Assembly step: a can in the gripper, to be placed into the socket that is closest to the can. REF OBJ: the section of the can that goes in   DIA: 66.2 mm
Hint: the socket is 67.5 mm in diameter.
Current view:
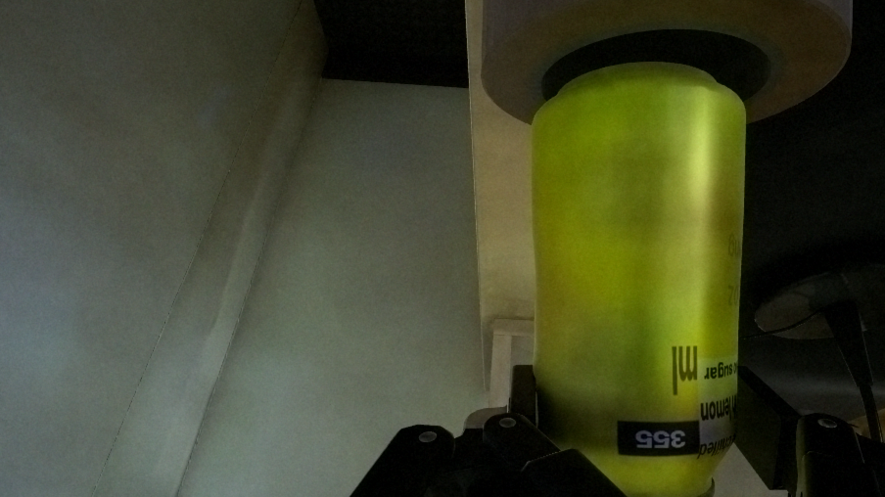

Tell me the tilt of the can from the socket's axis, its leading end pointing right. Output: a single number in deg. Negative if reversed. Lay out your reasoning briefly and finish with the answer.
Leading end at (634, 96)
50 mm back along its center line: (631, 252)
If it were straight, that would be at (630, 252)
The difference has a component of 0.8 px right
At about 3.18 px/mm, that's 0.8 / 3.18 = 0.3 mm
Its rear end leans asin(0.3 / 50) = 0° that way
So: 0

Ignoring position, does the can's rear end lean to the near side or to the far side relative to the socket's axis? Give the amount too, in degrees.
far side, 1°

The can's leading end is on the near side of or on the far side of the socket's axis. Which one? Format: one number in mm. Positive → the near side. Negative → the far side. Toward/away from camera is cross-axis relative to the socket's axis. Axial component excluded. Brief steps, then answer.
Leading end at (634, 96), socket at (649, 88)
Gap along the axis ≈ 0.1 mm
Pushed straight in, it lands at (634, 96)
Its miss has a component of 7.1 px to the far side
Scale that way ≈ 1.3 px/mm
Offset = 7.1 / 1.3 = 5.5 mm
So: -5.5

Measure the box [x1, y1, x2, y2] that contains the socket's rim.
[540, 29, 771, 126]

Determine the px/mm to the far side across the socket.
1.4

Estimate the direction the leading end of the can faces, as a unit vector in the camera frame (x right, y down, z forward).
[0.02, -1.00, -0.01]

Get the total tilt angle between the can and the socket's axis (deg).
1°
